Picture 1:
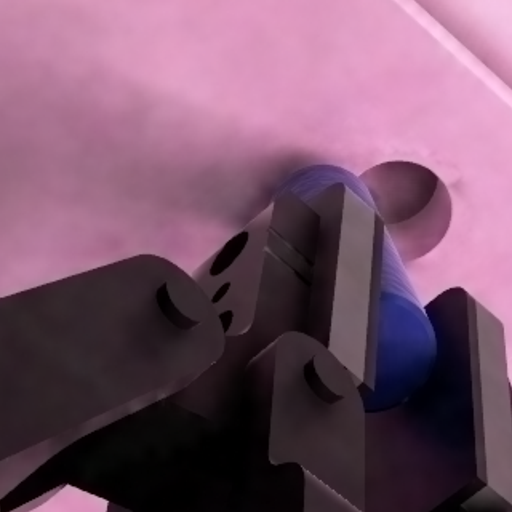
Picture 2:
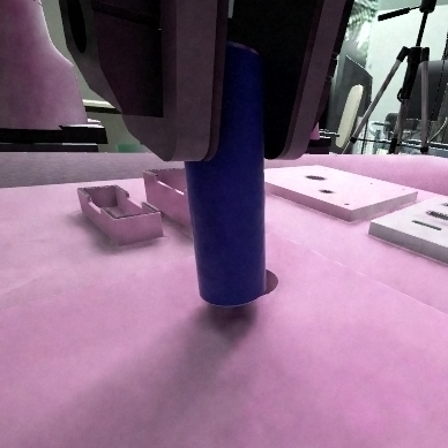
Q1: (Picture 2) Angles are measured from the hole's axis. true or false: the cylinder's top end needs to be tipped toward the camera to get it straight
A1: true
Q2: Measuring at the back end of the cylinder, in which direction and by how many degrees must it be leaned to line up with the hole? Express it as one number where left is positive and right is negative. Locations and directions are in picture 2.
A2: -3°
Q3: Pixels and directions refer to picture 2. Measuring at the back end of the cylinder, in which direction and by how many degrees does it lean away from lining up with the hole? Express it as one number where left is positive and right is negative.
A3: +3°
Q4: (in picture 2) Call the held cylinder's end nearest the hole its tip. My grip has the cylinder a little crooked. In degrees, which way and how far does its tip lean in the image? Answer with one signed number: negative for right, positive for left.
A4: -3°
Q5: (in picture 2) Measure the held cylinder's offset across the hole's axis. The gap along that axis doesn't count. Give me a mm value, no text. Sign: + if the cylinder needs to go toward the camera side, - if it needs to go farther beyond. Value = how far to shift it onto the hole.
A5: -11
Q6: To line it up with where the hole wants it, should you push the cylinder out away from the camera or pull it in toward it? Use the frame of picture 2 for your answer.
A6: Push out
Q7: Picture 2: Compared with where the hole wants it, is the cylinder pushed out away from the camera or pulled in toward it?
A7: Pulled in
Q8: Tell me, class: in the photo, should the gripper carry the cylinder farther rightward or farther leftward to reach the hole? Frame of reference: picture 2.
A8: It should carry it farther rightward.
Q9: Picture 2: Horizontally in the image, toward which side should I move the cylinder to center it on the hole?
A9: The right.
